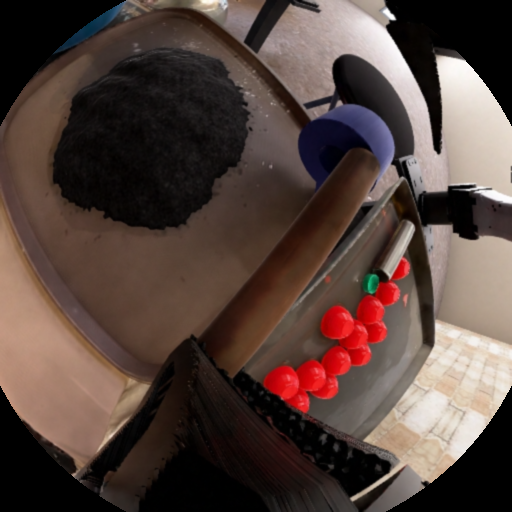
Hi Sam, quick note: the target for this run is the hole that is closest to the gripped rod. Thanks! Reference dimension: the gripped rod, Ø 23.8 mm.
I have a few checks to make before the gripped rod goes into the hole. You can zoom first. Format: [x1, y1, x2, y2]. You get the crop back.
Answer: [280, 110, 470, 300]
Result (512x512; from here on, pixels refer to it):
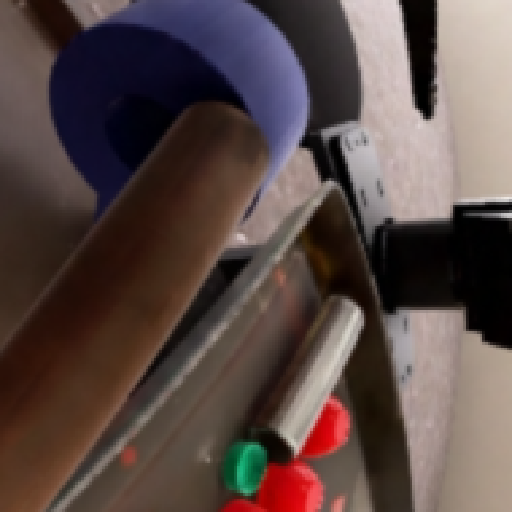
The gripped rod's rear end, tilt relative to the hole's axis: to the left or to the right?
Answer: Right
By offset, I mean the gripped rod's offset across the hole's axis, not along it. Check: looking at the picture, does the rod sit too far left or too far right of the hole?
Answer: Too far right
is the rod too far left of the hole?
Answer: no
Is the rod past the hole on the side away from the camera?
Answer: No
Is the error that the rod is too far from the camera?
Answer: No
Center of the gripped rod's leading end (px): (224, 143)
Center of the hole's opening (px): (146, 140)
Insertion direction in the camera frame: [0.69, -0.69, 0.19]
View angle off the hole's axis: 43.5°
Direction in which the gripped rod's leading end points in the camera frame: [0.63, -0.75, 0.21]
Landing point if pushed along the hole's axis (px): (229, 137)
